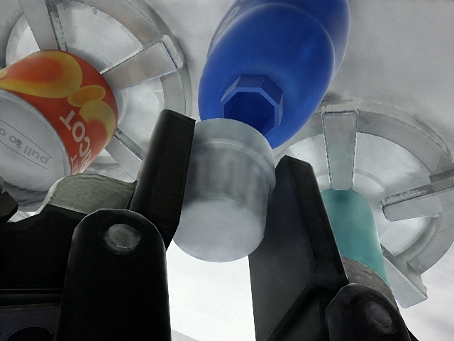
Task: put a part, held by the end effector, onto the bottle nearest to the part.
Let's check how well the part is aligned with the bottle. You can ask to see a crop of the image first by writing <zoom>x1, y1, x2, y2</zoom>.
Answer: <zoom>150, 10, 400, 260</zoom>
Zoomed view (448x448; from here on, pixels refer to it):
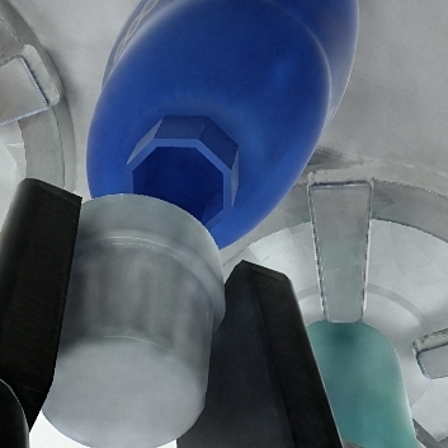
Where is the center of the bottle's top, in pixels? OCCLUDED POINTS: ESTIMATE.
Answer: (177, 189)
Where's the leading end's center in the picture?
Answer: (129, 271)
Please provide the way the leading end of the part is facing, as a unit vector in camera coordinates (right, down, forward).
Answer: [0.04, -0.61, 0.79]
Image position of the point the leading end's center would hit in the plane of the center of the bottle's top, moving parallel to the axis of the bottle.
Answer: (175, 166)
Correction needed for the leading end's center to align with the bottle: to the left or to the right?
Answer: right
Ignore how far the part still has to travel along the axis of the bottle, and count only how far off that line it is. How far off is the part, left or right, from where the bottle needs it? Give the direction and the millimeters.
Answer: 1.8 mm left
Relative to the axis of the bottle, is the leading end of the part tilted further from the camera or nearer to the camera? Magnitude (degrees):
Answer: 3° nearer
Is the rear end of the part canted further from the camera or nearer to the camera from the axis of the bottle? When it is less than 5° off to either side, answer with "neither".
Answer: neither
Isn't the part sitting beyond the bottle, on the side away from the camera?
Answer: No
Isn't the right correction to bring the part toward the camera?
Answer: No
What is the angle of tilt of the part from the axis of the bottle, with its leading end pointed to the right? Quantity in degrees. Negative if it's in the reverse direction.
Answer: -11
